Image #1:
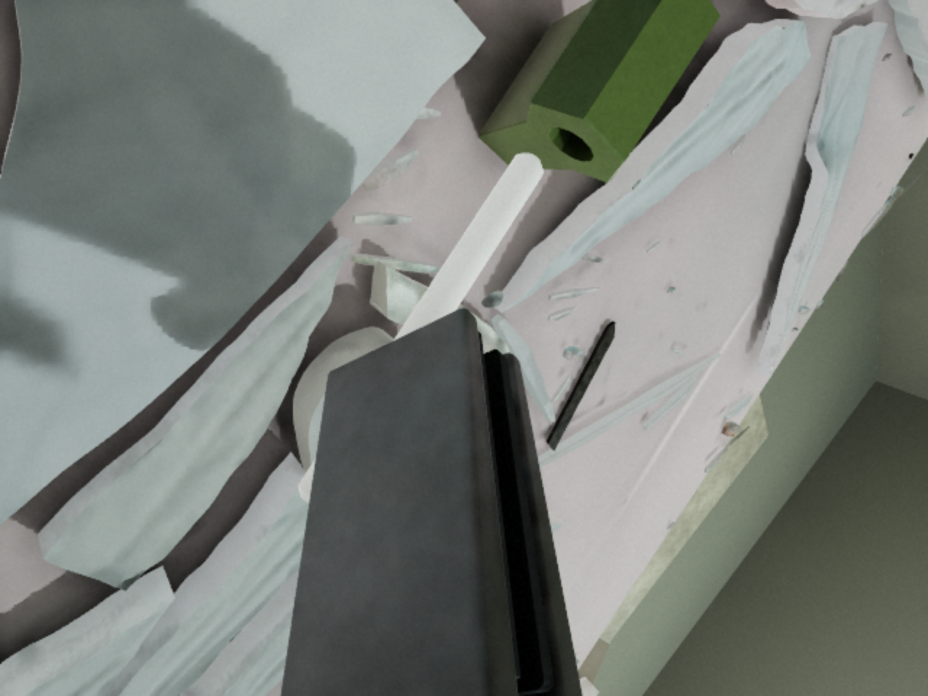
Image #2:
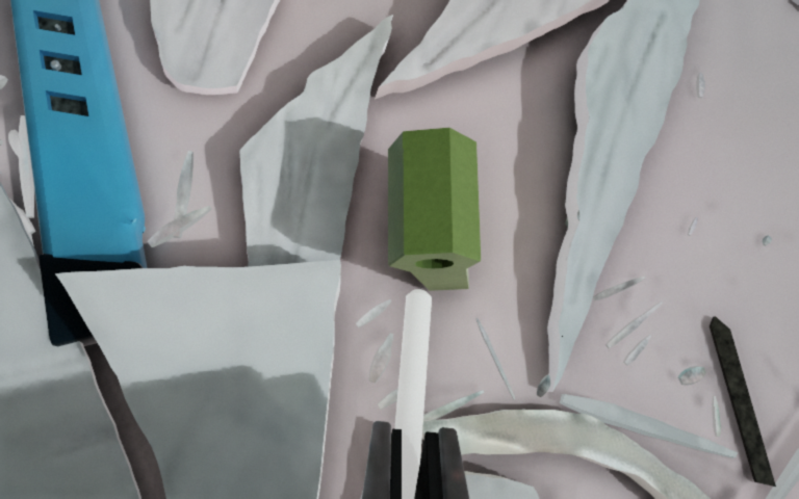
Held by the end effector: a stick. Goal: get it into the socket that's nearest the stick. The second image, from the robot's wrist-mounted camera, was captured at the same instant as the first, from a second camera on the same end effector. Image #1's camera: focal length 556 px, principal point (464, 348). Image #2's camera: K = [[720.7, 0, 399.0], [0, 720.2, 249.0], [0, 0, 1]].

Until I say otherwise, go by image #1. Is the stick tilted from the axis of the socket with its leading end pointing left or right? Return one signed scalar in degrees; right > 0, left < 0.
0
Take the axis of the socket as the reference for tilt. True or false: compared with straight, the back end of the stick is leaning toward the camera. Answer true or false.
true
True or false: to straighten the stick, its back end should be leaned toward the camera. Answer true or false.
false
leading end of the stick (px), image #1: (532, 159)
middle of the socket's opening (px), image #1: (570, 145)
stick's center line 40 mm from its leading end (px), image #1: (428, 319)
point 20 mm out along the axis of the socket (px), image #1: (517, 225)
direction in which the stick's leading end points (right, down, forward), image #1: [0.53, -0.83, 0.18]
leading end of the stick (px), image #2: (419, 291)
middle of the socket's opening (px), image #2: (434, 263)
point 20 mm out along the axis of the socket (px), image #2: (435, 337)
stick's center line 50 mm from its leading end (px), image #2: (404, 483)
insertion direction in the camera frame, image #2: [-0.01, -0.96, 0.26]
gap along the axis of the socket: 7 mm
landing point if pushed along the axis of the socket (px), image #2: (419, 266)
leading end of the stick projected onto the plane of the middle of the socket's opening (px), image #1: (551, 131)
